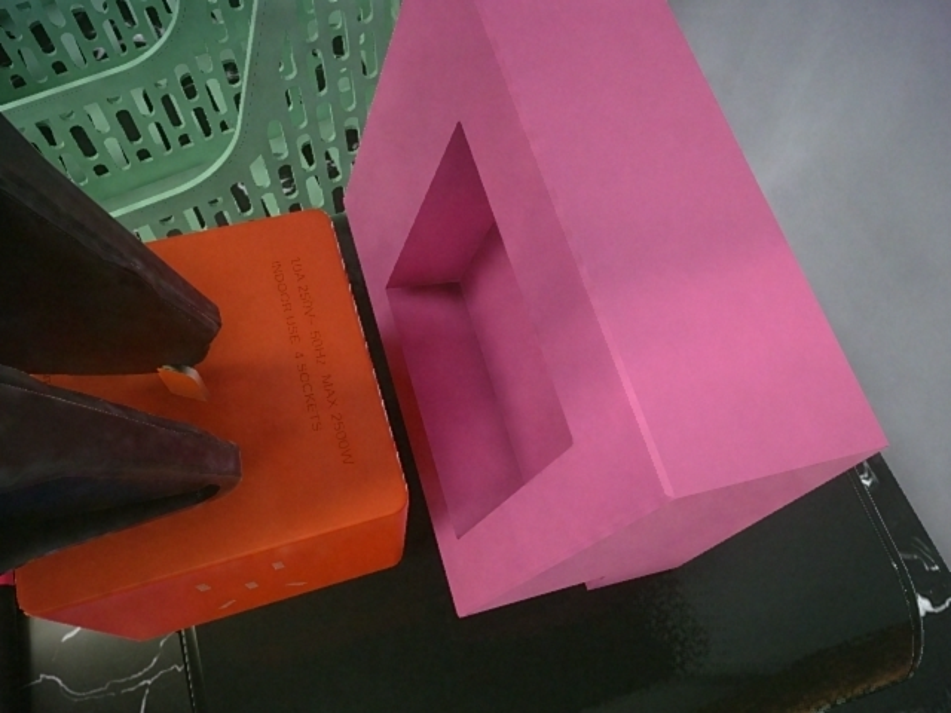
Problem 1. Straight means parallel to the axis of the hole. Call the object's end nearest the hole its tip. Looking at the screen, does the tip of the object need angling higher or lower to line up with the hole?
Lower

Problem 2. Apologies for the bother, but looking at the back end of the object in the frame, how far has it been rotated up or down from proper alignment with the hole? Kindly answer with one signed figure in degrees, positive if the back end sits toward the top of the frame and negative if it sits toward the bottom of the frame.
-6°

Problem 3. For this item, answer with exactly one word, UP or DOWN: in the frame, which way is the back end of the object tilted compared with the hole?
DOWN

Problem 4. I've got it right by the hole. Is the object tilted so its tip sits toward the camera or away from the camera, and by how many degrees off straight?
Tip toward the camera, 12°

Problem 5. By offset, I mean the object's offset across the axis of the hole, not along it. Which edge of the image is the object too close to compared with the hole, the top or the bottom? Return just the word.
bottom

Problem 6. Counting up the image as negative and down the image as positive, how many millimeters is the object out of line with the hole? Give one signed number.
+8 mm

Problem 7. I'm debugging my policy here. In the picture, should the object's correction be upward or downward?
Upward

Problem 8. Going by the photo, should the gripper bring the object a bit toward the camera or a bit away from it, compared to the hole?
A bit toward the camera, 20 mm.
